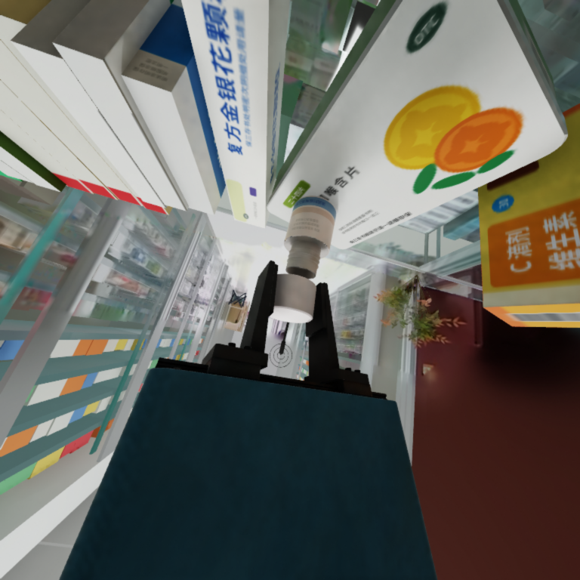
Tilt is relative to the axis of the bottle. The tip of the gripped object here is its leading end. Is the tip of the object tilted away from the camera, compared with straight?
Yes

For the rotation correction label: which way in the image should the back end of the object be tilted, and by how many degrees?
Left, 3°

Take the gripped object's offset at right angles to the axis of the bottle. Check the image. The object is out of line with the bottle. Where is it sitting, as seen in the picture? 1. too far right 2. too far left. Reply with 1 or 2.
2

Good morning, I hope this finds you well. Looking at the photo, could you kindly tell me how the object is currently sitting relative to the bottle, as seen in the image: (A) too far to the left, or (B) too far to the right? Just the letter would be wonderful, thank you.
A
